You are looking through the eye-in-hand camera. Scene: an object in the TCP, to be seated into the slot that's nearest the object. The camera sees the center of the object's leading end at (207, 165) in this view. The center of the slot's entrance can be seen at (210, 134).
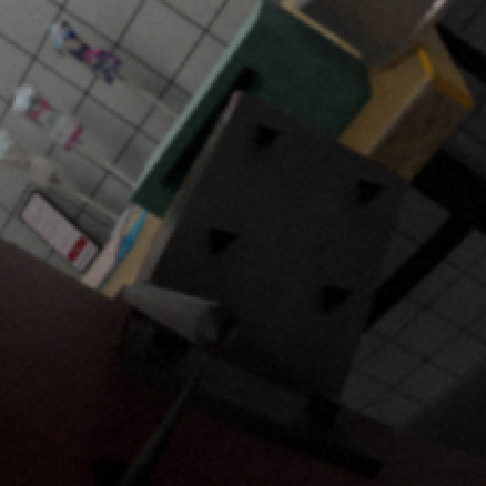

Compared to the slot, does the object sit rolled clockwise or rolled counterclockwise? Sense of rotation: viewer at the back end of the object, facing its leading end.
Counterclockwise
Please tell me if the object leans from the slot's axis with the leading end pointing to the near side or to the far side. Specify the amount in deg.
11° to the far side
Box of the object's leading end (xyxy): [164, 97, 252, 228]
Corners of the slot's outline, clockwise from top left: (245, 64), (268, 79), (179, 196), (159, 183)
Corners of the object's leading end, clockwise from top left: (230, 97), (252, 109), (185, 228), (164, 217)
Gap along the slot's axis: 29.7 mm
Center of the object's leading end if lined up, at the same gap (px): (200, 164)
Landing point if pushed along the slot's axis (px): (216, 135)
